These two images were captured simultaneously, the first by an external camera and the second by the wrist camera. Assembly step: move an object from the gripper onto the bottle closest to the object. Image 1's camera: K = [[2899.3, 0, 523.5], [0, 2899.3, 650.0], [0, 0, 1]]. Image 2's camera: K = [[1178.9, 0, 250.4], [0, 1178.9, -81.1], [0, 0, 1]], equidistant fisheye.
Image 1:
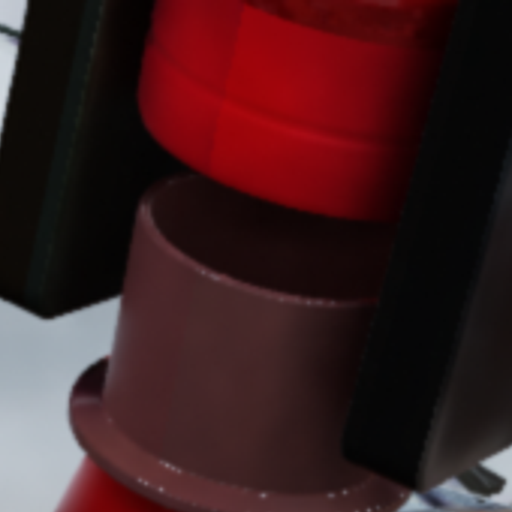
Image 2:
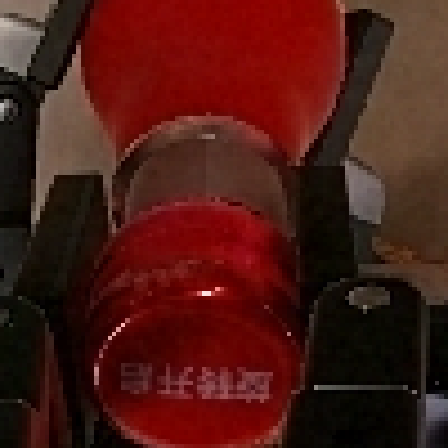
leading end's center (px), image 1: (317, 141)
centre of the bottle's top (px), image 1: (290, 232)
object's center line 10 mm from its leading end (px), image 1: (344, 18)
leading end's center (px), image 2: (199, 289)
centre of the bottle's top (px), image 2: (204, 269)
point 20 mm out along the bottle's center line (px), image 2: (201, 360)
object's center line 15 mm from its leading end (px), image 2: (196, 360)
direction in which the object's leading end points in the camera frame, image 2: [-0.01, -0.29, 0.96]
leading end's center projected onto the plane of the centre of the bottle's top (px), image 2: (200, 259)
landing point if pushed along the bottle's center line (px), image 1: (298, 225)
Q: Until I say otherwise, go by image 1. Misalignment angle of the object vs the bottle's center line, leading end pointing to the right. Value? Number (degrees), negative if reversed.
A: 0
